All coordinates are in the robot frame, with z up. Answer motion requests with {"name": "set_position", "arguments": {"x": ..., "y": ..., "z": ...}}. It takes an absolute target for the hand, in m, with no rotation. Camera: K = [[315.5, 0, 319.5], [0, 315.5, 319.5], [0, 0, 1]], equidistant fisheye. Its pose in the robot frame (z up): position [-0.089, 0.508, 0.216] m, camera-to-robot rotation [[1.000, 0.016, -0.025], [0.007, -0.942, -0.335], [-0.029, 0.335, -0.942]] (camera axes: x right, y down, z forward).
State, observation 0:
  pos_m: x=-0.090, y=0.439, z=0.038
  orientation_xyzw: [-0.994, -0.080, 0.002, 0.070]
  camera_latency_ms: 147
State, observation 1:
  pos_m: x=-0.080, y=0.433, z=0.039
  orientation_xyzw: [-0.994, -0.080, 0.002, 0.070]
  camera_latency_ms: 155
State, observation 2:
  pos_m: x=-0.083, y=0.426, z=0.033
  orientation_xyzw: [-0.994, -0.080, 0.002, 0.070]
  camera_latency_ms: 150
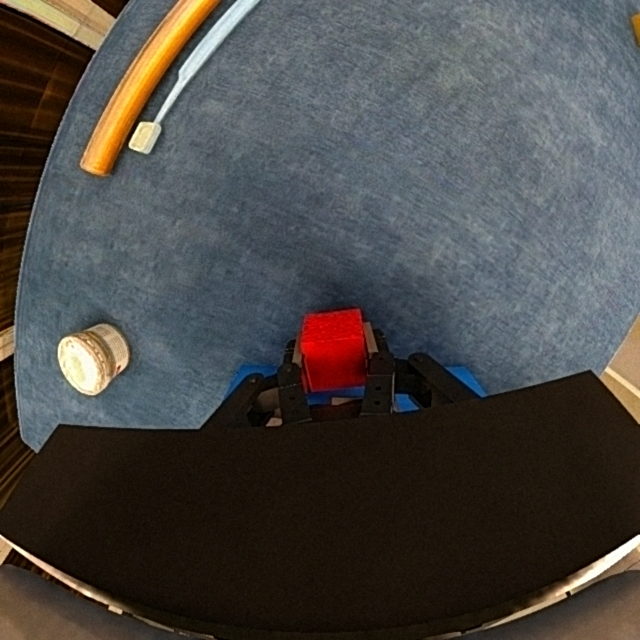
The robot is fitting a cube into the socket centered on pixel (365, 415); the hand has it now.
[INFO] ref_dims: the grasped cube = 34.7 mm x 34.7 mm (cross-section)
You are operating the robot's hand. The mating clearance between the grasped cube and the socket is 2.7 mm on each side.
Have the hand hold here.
{"name": "set_position", "arguments": {"x": -0.083, "y": 0.426, "z": 0.033}}

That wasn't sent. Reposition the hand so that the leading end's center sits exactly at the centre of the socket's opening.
{"name": "set_position", "arguments": {"x": -0.067, "y": 0.409, "z": 0.058}}

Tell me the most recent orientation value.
[-0.994, -0.080, 0.002, 0.070]
